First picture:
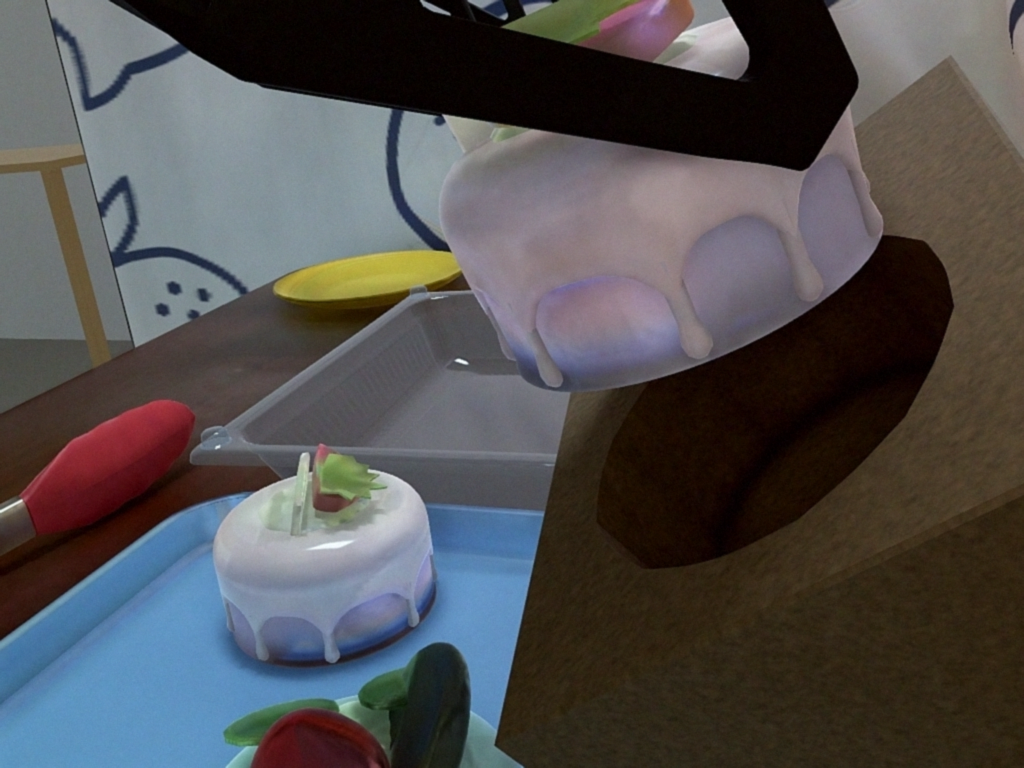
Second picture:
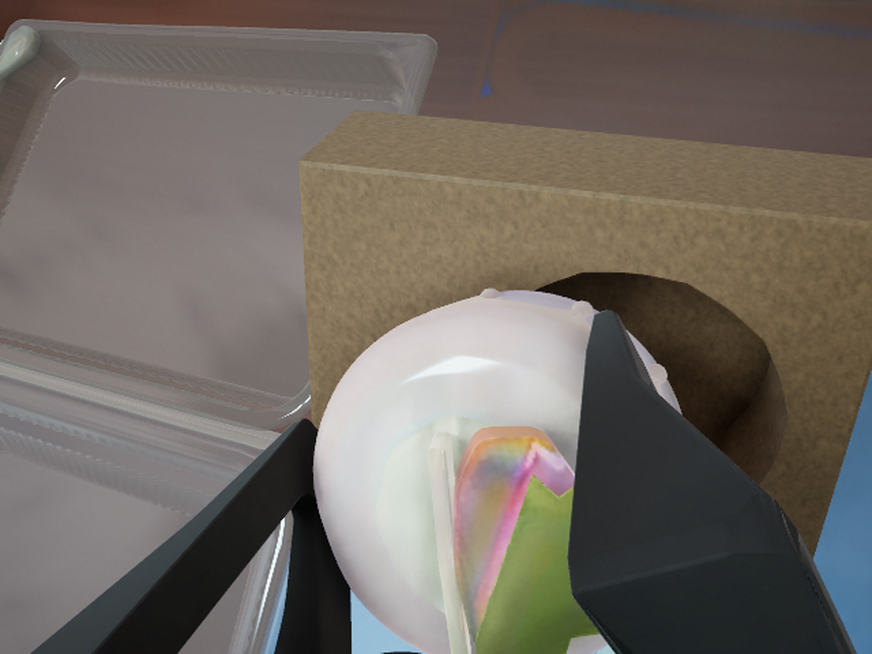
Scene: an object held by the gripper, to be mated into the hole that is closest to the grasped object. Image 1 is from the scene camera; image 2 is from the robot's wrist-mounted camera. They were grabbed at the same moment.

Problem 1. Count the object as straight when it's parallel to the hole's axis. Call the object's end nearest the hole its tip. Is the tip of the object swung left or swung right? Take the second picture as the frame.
It's swung right.
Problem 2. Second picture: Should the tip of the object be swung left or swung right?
It should be swung left.
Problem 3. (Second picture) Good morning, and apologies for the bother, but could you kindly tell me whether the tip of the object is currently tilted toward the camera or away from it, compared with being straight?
Away
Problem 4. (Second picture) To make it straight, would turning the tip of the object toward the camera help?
Yes
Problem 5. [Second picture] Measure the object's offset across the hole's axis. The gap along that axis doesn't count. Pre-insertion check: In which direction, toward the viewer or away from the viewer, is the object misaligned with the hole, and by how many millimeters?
Away from the viewer, 3.1 mm
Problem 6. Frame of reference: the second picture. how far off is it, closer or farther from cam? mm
farther, 3.1 mm
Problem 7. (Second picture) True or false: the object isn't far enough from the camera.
False
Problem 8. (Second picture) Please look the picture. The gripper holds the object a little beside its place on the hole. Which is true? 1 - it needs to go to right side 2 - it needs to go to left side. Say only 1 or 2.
1
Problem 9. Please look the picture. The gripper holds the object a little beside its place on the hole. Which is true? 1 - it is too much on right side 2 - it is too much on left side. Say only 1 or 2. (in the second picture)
2
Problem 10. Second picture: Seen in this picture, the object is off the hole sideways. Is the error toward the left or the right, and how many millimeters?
Toward the left, 18.0 mm
